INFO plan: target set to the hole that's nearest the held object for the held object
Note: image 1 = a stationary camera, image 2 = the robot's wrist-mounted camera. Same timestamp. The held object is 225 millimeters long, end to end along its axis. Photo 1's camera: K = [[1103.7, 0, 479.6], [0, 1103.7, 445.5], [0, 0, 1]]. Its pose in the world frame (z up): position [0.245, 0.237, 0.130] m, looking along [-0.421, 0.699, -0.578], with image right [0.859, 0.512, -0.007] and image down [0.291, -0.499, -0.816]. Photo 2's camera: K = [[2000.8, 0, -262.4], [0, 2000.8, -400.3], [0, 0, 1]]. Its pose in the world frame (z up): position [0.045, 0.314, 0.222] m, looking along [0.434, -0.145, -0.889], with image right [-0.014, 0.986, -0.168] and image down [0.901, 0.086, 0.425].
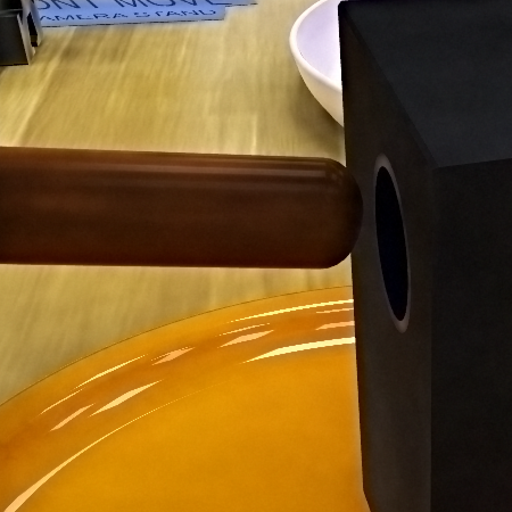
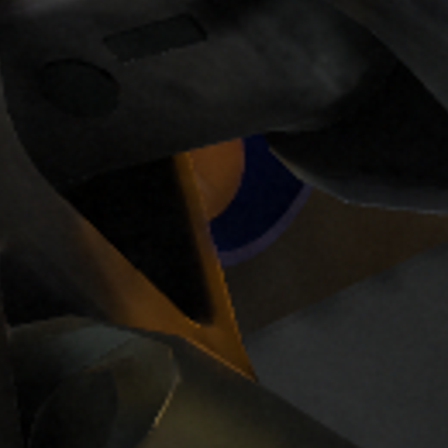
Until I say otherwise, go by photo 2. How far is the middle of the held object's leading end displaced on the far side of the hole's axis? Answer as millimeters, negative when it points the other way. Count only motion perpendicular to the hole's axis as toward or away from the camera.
-3.8
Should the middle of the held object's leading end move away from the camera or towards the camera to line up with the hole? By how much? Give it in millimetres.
Away, 3.8 mm
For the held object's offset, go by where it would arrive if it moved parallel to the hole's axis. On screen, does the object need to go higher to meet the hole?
Yes
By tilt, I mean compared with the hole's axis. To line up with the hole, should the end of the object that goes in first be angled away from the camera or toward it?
toward
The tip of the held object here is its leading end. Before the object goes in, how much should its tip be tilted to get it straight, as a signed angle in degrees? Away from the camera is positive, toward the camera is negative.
-10°
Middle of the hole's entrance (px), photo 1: (391, 245)
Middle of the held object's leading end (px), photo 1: (363, 215)
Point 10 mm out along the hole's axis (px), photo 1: (310, 257)
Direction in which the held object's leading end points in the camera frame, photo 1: [0.98, -0.01, 0.21]
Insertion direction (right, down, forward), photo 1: [0.95, -0.18, 0.25]
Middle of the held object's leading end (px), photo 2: (217, 185)
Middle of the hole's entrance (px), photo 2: (250, 163)
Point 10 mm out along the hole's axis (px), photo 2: (175, 97)
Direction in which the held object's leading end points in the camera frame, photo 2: [0.65, 0.68, 0.34]
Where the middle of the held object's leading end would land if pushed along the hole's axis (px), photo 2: (243, 208)
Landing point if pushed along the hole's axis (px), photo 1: (391, 211)
